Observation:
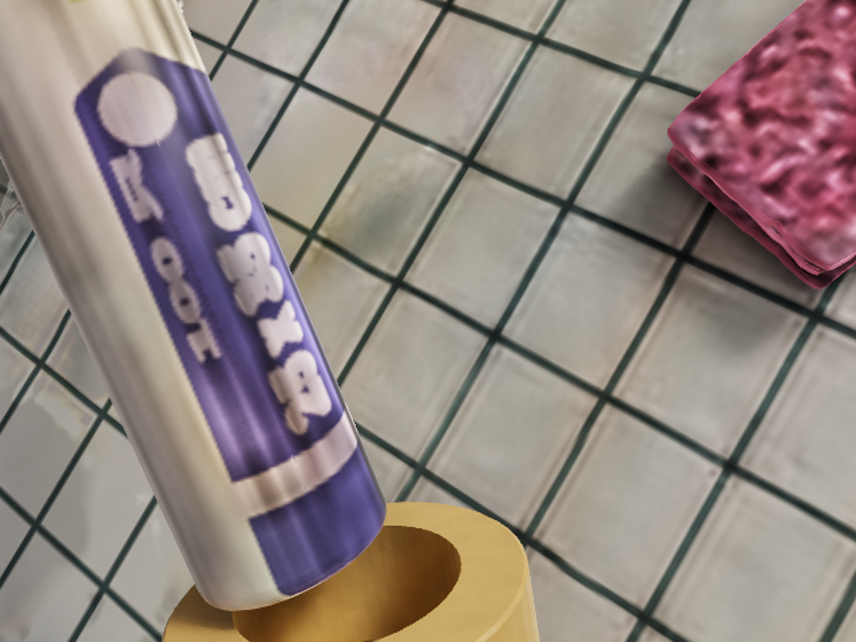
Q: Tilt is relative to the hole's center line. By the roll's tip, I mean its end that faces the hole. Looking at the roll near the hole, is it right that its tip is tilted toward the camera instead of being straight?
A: Yes
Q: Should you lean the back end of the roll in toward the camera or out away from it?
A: toward
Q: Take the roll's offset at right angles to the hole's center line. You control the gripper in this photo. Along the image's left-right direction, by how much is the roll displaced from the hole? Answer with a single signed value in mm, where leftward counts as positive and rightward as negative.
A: +8 mm
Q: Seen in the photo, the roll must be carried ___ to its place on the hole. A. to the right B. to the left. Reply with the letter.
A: A
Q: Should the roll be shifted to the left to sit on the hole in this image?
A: No
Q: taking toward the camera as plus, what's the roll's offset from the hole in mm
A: -7 mm
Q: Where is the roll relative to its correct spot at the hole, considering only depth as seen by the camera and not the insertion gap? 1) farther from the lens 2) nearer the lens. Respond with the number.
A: 1
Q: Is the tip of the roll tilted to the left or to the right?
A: The tip is tilted to the right.
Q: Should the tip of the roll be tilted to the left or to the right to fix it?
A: The tip should be tilted to the left.
